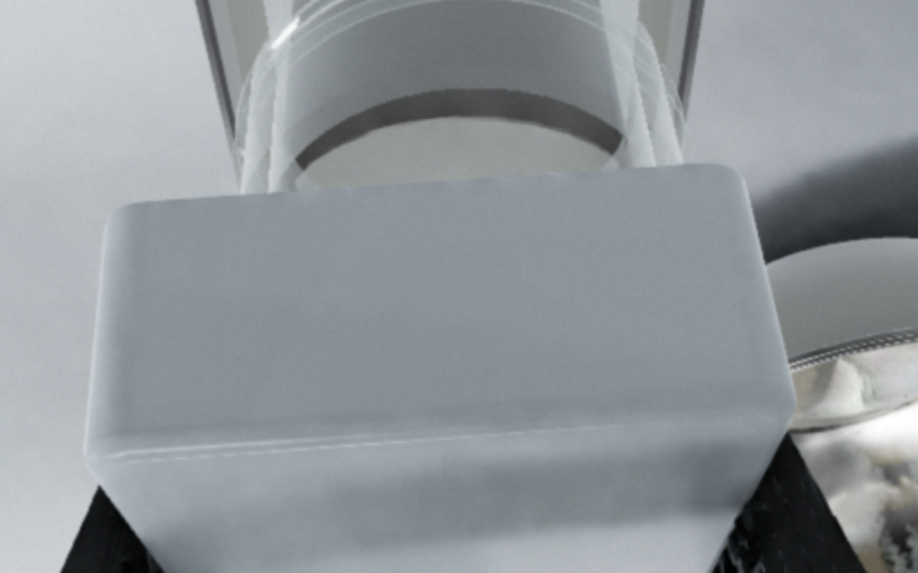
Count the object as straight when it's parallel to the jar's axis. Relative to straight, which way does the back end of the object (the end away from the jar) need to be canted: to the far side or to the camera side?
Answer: Camera side

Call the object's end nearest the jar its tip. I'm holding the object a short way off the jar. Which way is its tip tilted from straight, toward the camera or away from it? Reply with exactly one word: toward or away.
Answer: toward

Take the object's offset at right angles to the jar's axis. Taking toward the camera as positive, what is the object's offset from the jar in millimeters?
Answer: -2.5 mm

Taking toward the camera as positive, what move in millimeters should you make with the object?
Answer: 2.5 mm

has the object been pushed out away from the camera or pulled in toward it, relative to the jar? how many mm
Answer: pushed out away from the camera, 2.5 mm

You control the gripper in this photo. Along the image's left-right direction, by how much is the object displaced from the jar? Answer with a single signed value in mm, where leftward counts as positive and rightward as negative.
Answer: +3.9 mm

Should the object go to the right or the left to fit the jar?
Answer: It should go to the right.

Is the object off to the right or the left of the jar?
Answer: It's off to the left.
